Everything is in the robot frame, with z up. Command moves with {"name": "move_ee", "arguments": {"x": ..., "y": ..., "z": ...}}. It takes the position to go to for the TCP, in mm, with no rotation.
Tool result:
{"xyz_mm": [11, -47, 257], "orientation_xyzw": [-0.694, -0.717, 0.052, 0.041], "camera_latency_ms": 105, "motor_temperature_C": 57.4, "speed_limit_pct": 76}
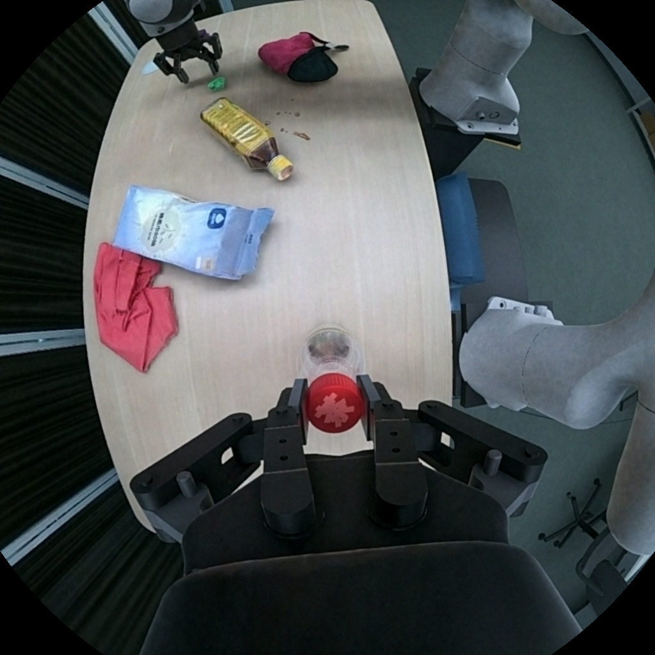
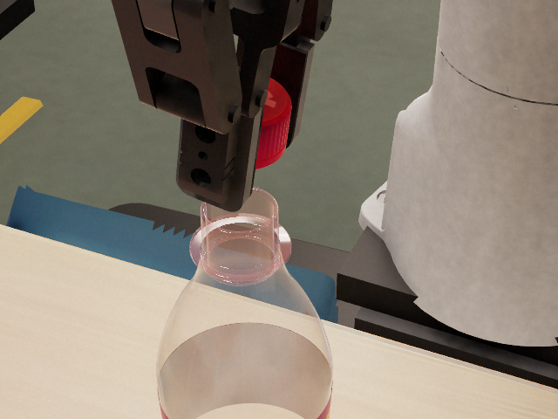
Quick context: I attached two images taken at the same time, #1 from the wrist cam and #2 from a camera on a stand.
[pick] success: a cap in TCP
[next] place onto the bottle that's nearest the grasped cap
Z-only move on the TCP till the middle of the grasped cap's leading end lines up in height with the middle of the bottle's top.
{"name": "move_ee", "arguments": {"x": 11, "y": -47, "z": 230}}
